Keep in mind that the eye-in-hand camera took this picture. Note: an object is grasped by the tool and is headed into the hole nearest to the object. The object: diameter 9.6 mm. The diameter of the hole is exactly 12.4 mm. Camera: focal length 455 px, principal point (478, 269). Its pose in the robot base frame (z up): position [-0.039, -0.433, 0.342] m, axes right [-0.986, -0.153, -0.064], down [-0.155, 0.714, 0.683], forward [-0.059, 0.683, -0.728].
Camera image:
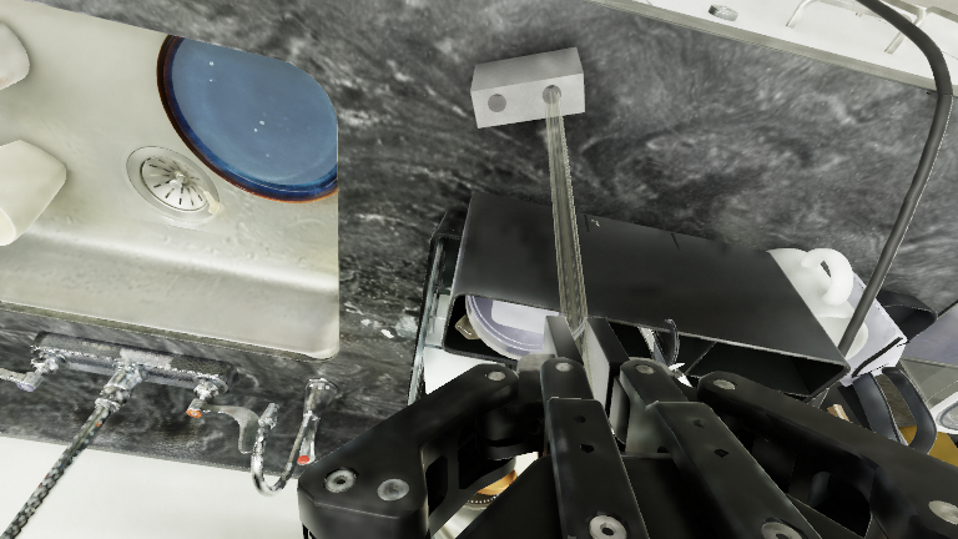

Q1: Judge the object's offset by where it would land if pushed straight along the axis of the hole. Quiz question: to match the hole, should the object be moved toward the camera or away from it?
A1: Away from it
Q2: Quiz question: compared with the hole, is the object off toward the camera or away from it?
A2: Toward it
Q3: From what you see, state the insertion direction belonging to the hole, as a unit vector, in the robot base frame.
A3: [0.00, 0.00, -1.00]
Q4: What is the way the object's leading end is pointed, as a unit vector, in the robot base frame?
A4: [0.02, -0.08, -1.00]
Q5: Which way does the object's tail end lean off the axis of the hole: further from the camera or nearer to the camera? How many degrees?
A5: 5° further
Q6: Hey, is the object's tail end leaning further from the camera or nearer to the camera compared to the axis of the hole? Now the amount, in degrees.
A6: 5° further
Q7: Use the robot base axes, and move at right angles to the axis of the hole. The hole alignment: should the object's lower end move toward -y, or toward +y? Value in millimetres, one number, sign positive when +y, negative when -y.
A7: 4.4
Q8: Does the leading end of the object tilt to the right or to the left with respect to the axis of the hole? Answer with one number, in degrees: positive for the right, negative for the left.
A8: 1
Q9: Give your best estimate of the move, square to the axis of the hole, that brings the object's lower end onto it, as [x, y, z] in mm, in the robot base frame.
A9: [-1.8, 4.4, 0.0]
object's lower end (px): (552, 97)
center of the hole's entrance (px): (551, 94)
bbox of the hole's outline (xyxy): [542, 84, 561, 104]
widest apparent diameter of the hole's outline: 20 px
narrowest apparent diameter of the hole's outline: 18 px
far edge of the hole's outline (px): (552, 103)
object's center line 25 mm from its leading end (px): (554, 119)
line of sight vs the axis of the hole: 23°
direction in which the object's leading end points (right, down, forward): [0.06, -0.74, 0.67]
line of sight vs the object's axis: 28°
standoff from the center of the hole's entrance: 15.9 mm
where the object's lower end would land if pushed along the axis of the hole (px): (550, 87)
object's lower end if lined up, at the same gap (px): (553, 104)
